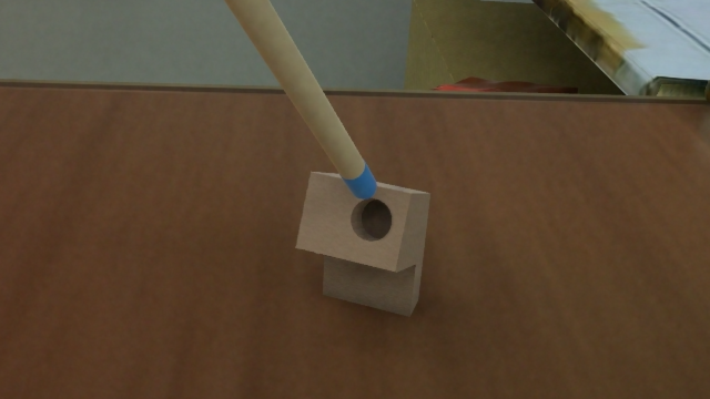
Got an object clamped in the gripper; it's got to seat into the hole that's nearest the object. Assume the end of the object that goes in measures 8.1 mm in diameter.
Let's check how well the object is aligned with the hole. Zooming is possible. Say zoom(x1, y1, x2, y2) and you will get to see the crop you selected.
zoom(300, 130, 460, 290)
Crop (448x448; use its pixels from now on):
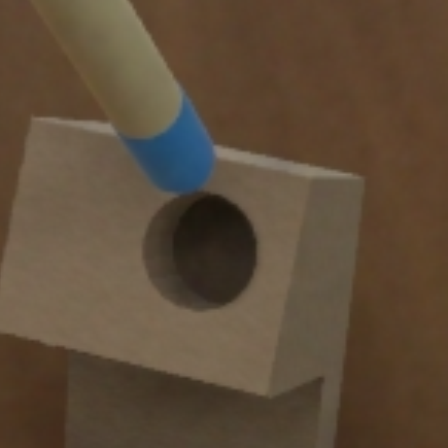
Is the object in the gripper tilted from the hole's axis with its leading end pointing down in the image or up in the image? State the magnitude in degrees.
Down, 26°
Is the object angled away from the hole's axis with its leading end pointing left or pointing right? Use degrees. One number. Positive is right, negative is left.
+2
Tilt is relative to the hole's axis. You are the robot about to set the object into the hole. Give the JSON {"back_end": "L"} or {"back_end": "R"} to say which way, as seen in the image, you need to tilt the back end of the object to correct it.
{"back_end": "R"}
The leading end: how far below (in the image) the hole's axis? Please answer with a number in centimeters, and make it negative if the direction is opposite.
-0.92
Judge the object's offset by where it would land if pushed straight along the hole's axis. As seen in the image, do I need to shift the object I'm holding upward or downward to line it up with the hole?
downward
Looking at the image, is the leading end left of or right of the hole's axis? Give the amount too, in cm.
Right, 0.21 cm
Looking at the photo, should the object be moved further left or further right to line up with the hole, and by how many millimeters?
Further left, 2.1 mm
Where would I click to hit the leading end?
(185,169)
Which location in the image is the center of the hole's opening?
(199,251)
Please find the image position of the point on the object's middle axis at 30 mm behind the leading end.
(97,28)
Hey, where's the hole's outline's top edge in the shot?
(199,191)
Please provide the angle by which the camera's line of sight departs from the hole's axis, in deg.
15°
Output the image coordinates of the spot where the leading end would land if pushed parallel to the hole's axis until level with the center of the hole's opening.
(217,169)
